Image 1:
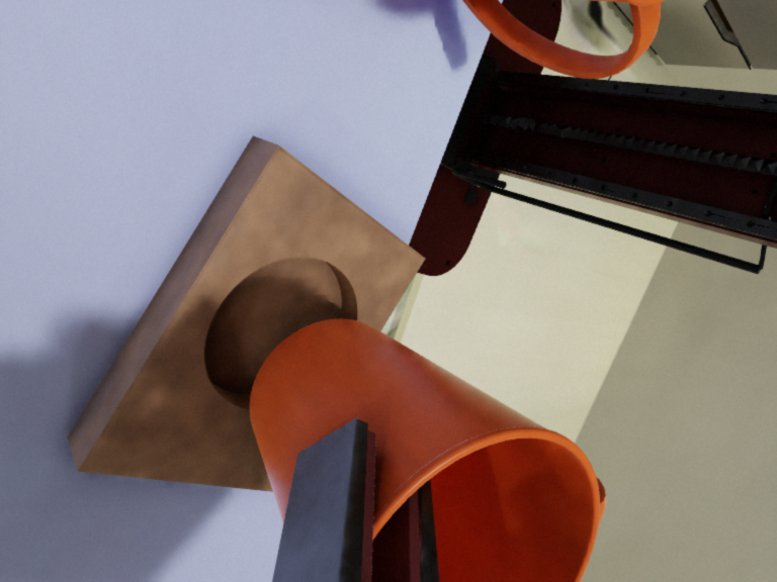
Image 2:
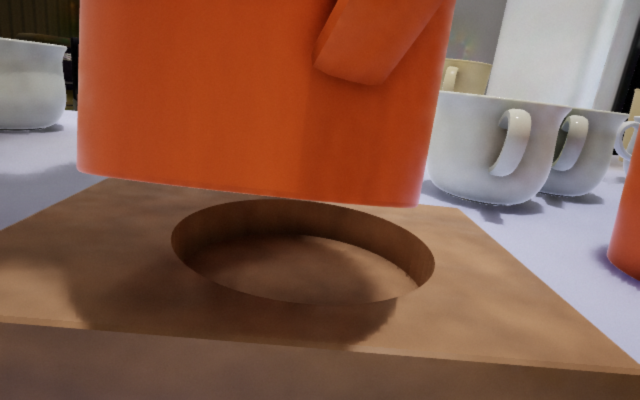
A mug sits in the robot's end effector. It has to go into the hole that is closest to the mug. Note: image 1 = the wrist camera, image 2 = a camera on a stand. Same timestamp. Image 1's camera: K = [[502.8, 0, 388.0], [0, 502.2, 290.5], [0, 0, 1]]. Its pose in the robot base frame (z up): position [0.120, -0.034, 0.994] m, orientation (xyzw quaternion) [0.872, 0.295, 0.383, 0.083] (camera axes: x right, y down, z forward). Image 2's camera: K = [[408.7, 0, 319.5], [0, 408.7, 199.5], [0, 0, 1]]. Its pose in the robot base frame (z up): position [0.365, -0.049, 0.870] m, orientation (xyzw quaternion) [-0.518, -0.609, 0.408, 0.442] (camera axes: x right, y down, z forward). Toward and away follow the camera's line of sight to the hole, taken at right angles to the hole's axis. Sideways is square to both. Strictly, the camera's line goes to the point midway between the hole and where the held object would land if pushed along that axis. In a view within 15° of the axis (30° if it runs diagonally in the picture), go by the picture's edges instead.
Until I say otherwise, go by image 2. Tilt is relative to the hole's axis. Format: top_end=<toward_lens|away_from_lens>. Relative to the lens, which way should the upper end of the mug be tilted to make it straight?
top_end=toward_lens
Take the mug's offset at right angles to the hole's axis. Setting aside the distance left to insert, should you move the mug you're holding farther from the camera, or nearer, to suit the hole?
Farther
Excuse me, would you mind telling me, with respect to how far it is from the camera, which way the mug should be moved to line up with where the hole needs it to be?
Farther from the camera
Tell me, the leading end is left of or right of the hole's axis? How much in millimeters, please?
12.7 mm left
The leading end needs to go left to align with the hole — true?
no
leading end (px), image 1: [329, 394]
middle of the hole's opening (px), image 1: [288, 336]
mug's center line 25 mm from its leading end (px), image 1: [353, 422]
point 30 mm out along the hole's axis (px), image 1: [326, 370]
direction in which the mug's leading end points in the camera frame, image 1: [-0.46, -0.26, 0.85]
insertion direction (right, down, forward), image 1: [-0.62, -0.37, 0.69]
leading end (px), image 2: [257, 189]
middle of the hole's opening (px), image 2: [305, 237]
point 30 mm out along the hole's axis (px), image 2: [317, 129]
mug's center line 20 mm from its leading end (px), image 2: [267, 97]
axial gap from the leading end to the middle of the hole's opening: 18.1 mm
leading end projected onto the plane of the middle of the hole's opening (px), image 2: [252, 265]
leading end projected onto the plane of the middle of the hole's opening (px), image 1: [308, 373]
